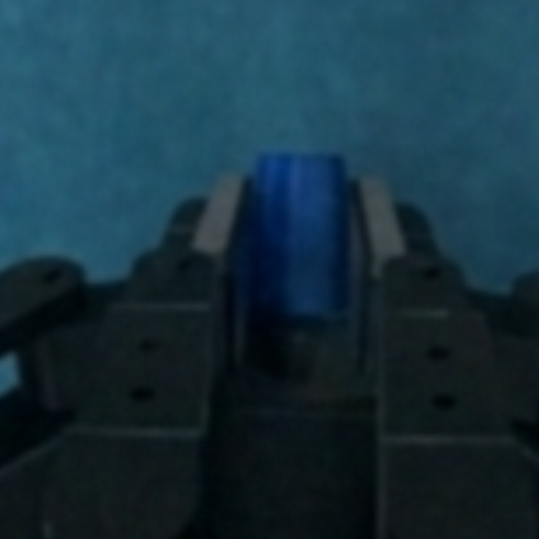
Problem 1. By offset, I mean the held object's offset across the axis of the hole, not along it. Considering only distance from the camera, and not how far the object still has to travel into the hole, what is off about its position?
It is too far from the camera
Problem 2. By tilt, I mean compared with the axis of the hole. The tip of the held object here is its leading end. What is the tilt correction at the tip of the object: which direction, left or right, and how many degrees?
Left, 13.2°
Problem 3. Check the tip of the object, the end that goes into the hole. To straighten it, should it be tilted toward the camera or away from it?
Away from it
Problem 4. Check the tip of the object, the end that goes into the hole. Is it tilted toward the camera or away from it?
Toward the camera
